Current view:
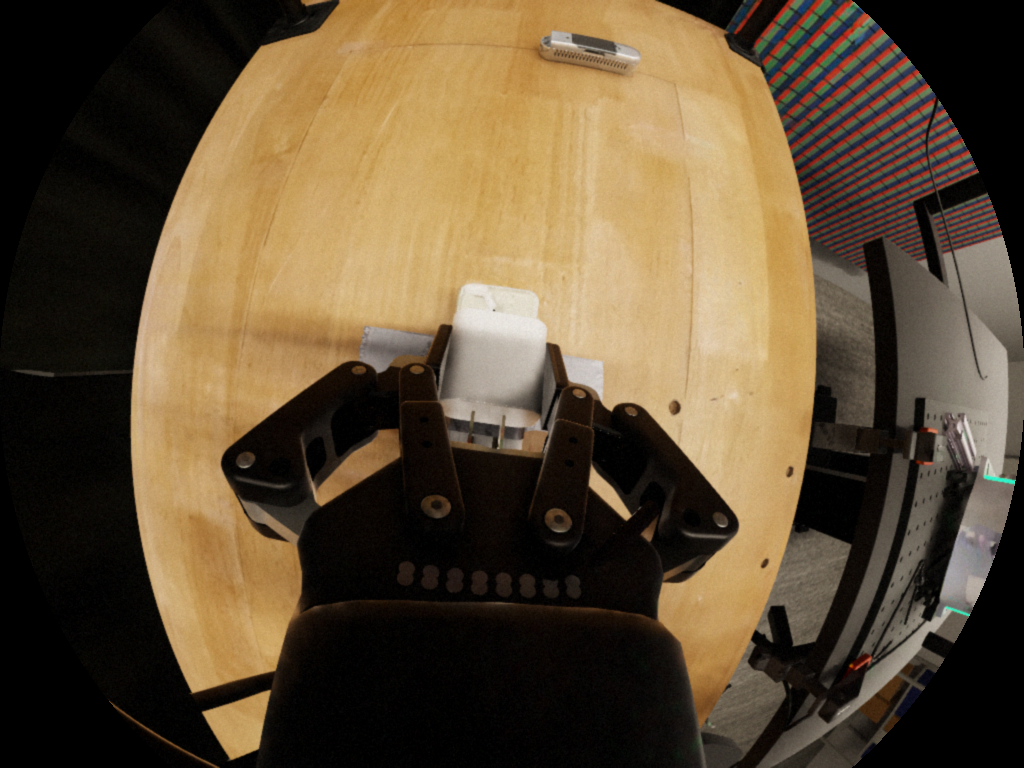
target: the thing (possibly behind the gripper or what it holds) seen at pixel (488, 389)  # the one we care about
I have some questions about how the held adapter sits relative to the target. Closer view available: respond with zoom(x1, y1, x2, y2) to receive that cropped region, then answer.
zoom(370, 230, 590, 450)
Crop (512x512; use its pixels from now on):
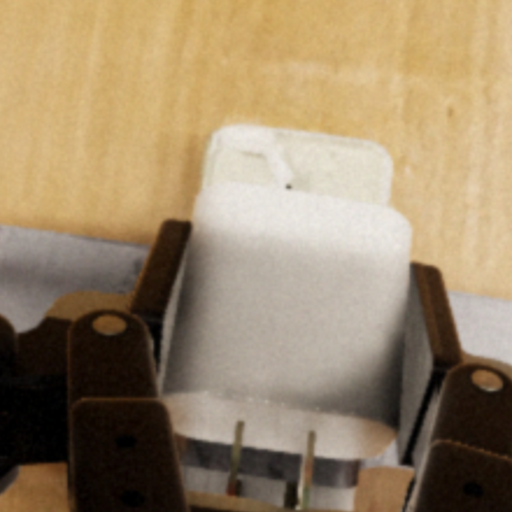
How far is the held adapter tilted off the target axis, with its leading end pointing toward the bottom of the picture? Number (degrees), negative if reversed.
20
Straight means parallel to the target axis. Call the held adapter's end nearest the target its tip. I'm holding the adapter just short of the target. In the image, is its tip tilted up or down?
Down
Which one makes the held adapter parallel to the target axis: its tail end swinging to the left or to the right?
Left
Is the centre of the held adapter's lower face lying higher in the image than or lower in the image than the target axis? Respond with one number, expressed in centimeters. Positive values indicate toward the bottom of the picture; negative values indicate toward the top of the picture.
-0.38
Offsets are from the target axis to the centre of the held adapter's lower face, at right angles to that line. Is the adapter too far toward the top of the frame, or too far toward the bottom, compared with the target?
Too far toward the top
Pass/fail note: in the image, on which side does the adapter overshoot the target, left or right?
Right
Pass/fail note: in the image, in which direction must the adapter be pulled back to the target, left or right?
Left
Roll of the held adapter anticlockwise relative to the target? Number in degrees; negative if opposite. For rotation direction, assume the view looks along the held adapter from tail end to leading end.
-1
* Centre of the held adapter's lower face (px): x=280, y=351
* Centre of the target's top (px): x=275, y=370
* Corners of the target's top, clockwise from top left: x=201, y=250, x=379, y=273, x=351, y=490, x=172, y=467
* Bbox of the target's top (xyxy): [172, 250, 379, 490]
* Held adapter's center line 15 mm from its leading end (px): x=288, y=321
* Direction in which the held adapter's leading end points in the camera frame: [-0.16, 0.36, 0.92]
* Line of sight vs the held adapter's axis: 23°
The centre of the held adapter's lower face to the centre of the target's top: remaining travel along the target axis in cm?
Unclear from nearly end-on: about 0.80 to 2.70 cm. A side view would settle it.
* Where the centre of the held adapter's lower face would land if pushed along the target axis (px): x=279, y=353
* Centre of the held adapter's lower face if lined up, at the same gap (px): x=275, y=370
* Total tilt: 21°
